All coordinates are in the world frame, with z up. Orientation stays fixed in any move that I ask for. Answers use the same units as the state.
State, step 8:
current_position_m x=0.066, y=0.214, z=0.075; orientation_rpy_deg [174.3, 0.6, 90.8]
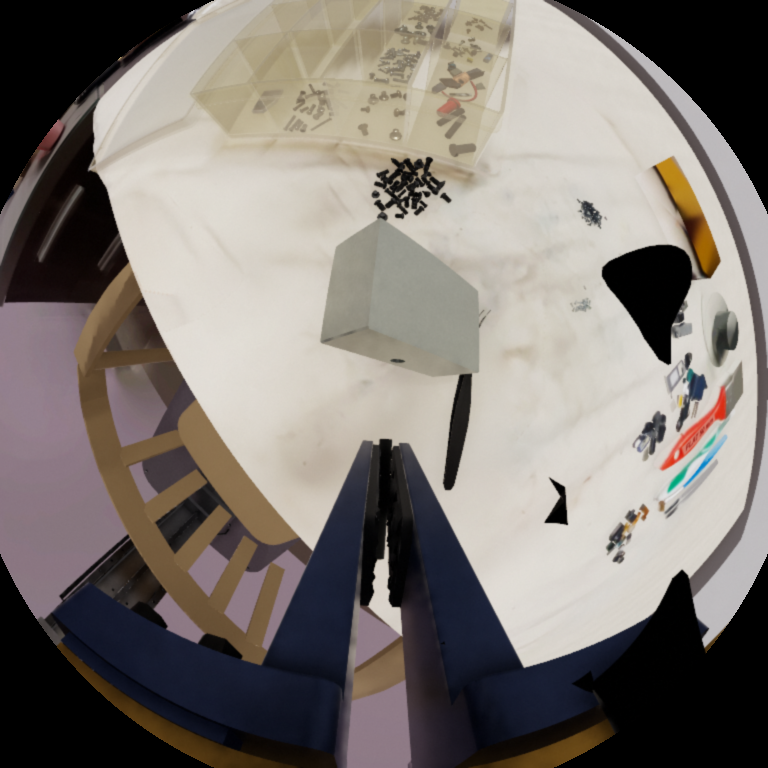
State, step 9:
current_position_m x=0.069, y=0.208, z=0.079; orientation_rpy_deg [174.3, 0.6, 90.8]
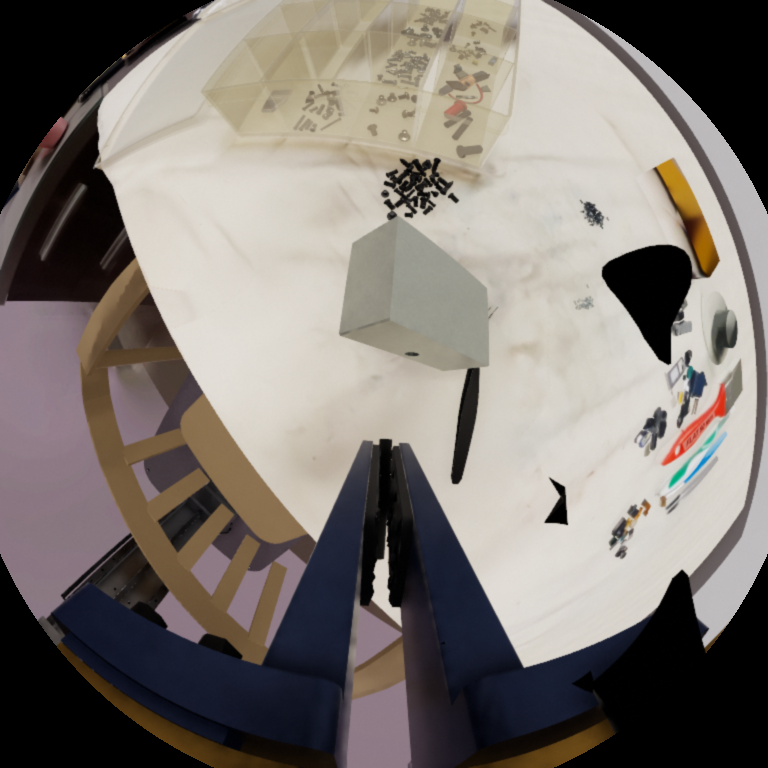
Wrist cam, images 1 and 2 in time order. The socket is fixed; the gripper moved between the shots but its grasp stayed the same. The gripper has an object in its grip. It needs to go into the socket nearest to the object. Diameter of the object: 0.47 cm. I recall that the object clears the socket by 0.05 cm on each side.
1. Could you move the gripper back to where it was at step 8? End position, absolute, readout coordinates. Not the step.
x=0.066, y=0.214, z=0.075
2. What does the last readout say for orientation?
[174.3, 0.6, 90.8]
